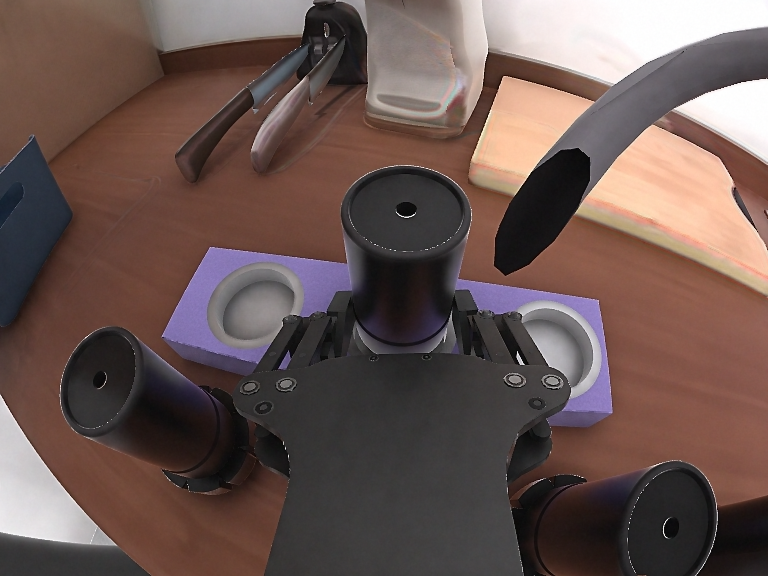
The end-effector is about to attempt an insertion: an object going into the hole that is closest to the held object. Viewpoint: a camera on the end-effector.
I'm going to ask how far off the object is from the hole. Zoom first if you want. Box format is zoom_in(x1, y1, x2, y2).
zoom_in(210, 100, 550, 440)
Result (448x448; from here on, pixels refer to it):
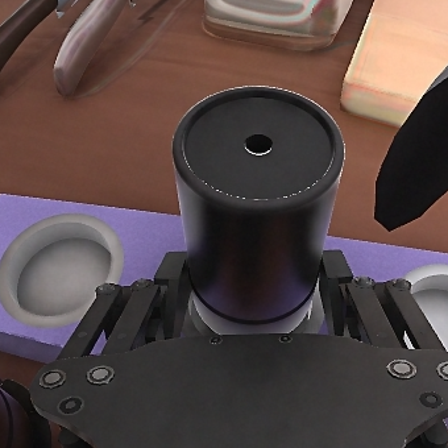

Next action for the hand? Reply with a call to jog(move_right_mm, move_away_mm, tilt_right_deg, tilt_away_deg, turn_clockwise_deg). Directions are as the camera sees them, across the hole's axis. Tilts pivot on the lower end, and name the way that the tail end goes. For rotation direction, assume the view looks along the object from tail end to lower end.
jog(-0.7, 0.0, 0, 4, 0)
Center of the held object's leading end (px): (252, 288)
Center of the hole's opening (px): (250, 297)
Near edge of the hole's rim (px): (247, 355)
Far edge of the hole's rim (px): (252, 247)
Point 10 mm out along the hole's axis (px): (250, 283)
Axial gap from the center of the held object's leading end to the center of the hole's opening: 7.1 mm
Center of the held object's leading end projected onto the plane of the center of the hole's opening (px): (251, 297)
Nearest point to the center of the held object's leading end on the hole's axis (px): (250, 288)
